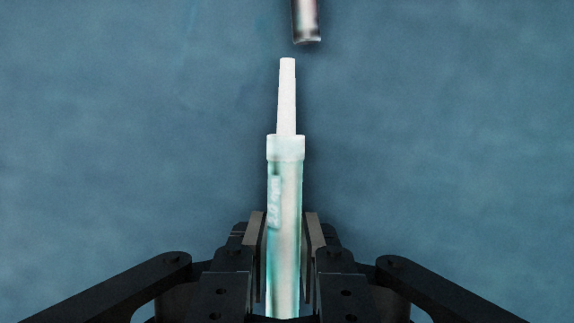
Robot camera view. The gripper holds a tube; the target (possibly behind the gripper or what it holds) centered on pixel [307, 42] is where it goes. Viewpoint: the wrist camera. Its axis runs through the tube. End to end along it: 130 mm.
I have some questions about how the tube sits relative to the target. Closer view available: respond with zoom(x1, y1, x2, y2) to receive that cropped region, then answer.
zoom(220, 10, 350, 140)
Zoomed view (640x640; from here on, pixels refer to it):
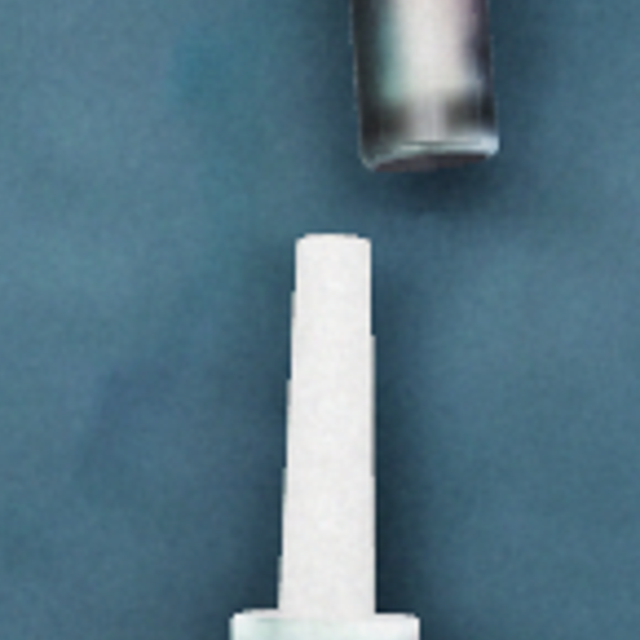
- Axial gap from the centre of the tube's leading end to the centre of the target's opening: 5.2 mm
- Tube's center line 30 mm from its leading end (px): (326, 607)
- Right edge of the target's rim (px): (488, 156)
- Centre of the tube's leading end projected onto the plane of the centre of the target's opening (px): (328, 175)
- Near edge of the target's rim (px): (431, 154)
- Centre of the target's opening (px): (430, 162)
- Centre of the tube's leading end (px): (334, 241)
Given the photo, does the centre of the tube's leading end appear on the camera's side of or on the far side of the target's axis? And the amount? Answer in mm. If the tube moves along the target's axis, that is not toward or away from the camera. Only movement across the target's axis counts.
Hard to tell from this view: probably between 8.0 mm to the camera's side and 4.0 mm to the far side. A closer look or another angle would help.
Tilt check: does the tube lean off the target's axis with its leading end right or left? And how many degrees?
Right, 6°
